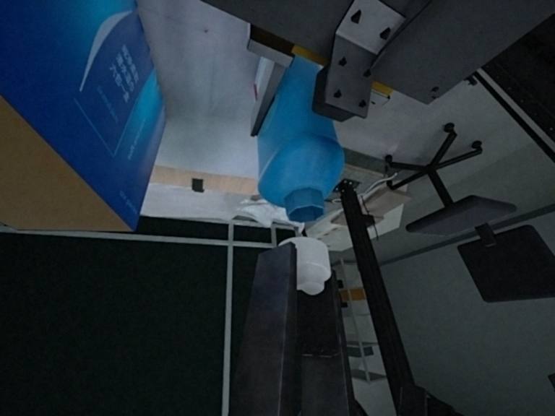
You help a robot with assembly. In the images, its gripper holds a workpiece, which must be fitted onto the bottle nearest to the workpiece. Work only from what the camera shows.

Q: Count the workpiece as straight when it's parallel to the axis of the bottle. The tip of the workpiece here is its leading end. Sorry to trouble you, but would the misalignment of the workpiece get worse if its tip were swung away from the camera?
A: Yes
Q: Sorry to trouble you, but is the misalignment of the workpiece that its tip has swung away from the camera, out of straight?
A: Yes
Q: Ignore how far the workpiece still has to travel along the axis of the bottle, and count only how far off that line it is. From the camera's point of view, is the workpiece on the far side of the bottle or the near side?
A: The far side
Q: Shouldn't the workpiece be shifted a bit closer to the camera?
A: Yes
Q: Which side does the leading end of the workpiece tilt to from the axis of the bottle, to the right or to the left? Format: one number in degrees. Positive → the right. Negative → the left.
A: 6
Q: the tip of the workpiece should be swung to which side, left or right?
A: left
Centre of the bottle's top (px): (306, 214)
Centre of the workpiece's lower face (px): (302, 250)
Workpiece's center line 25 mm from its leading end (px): (302, 290)
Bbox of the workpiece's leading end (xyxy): [277, 237, 327, 261]
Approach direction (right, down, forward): [-0.08, -0.88, 0.48]
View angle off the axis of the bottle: 64 degrees
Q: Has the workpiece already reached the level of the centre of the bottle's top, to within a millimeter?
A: No
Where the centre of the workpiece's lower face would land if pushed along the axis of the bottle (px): (298, 220)
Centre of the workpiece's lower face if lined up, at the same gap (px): (311, 245)
